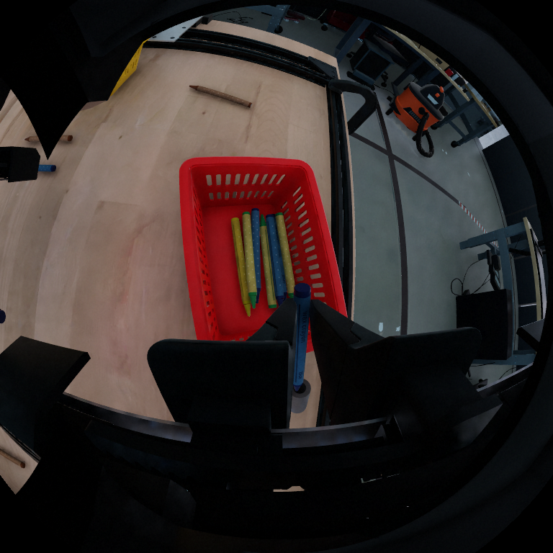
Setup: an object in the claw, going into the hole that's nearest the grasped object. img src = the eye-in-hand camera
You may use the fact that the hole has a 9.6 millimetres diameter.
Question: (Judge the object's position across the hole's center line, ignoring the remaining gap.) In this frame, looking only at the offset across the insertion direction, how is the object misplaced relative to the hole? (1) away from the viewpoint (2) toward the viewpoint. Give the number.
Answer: 2

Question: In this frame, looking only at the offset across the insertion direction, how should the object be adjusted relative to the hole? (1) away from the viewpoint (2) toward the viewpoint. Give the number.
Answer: 1

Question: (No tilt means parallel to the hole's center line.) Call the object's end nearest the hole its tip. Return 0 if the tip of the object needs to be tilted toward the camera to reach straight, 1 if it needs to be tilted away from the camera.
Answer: 1

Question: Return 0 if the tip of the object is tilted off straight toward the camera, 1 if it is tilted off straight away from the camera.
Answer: 0

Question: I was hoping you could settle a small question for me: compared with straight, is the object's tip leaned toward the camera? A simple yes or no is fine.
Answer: Yes

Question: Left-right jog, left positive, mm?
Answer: -2 mm

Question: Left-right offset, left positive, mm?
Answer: 2 mm

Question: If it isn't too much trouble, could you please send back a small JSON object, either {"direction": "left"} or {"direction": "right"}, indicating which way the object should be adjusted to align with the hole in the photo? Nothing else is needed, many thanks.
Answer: {"direction": "right"}
